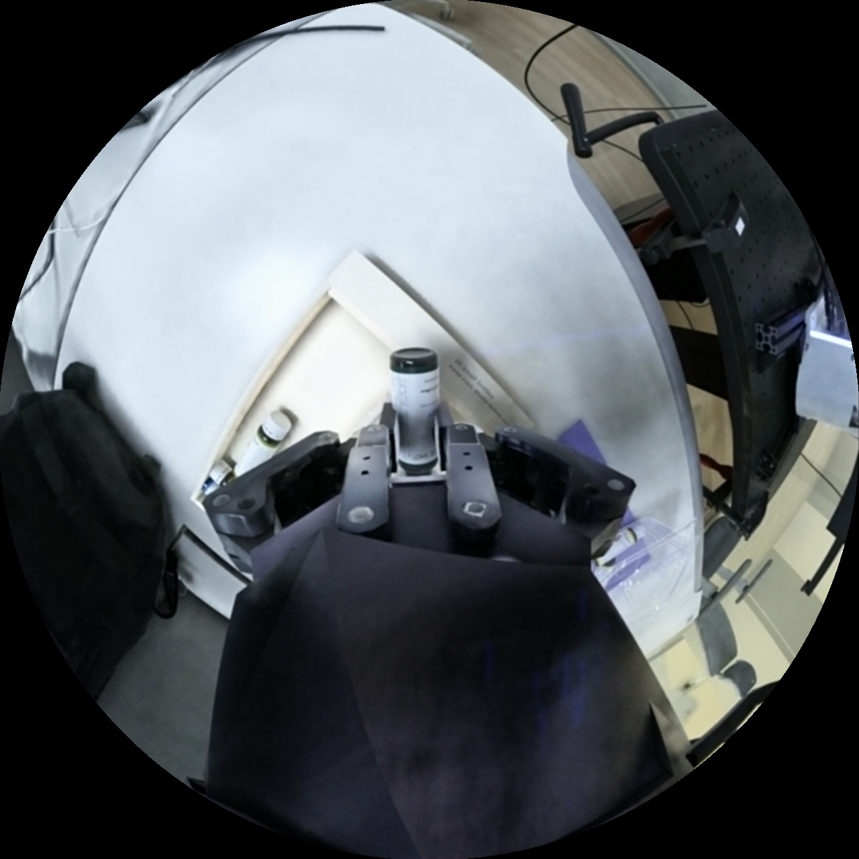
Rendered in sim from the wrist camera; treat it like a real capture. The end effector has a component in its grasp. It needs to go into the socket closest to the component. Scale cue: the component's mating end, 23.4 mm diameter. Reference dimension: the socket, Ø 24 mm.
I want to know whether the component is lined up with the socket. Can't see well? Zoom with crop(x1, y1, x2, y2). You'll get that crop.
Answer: crop(310, 340, 540, 570)
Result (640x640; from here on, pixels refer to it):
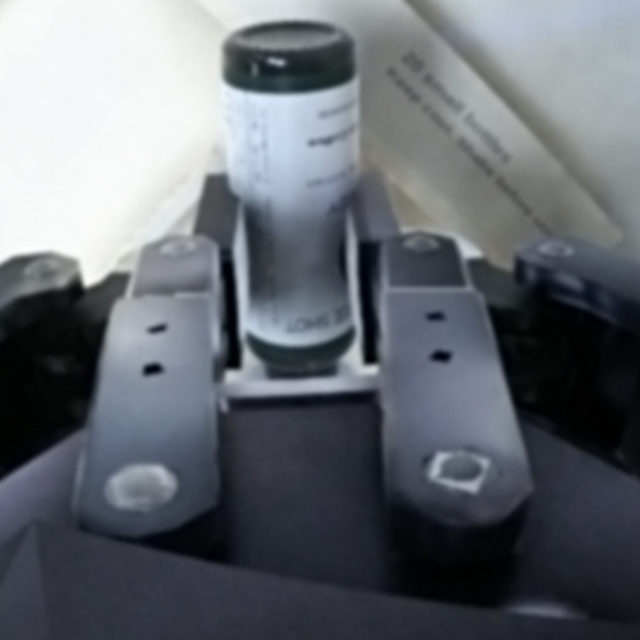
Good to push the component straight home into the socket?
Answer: No. Swing the component's back end 7° farther from the camera, pivoting on its leading end. Move the component 2 mm closer to the camera. Then push it straight in.
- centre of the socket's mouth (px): [301, 381]
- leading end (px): [301, 365]
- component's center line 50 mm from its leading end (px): [292, 142]
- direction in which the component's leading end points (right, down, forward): [0.02, 0.87, 0.49]
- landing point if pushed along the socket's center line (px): [302, 377]
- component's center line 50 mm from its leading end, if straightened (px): [294, 131]
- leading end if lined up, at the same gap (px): [300, 369]
